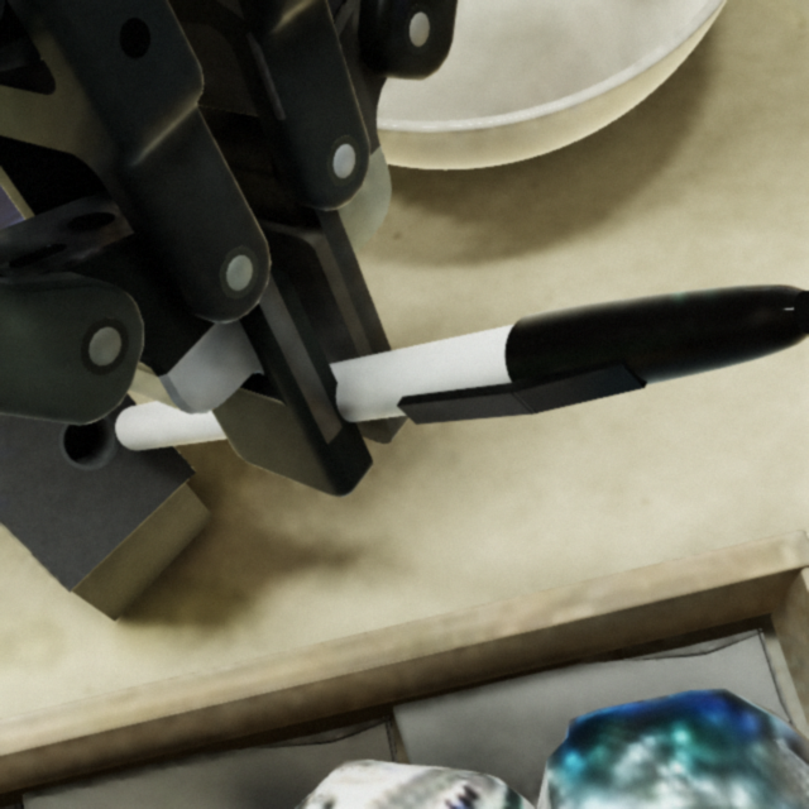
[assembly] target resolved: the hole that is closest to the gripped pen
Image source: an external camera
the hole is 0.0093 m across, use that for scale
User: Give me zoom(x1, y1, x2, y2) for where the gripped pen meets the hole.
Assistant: zoom(10, 320, 240, 550)
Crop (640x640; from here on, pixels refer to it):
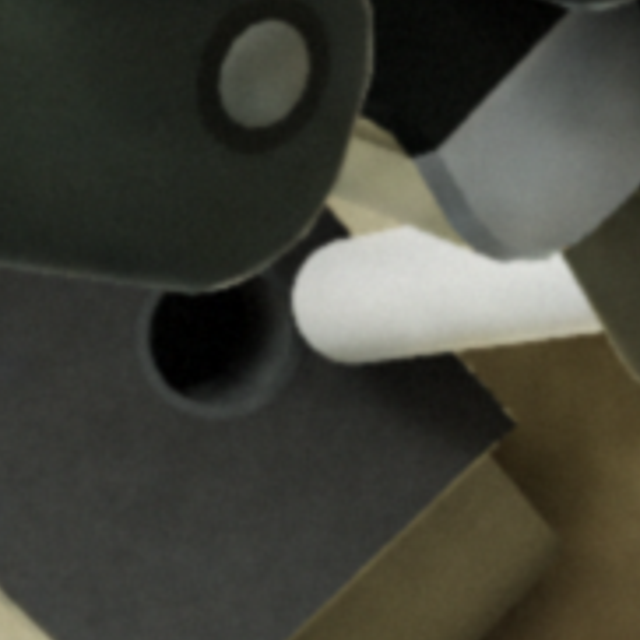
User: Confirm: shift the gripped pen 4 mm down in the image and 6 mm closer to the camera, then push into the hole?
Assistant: Not yet. Tilt the gripped pen's rear end 9.3° down in the image and 2.7° closer to the camera, pivoting on its leading end. Then make that move, and guide it straight in.
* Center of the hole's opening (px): [221, 335]
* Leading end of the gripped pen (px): [344, 302]
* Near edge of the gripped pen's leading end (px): [287, 284]
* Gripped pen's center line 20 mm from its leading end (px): [467, 281]
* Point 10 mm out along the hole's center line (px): [261, 348]
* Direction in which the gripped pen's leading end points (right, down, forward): [-0.56, 0.08, 0.82]
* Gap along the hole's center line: 3 mm
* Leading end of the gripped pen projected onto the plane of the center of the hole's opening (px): [330, 299]
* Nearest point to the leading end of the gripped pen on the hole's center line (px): [233, 339]
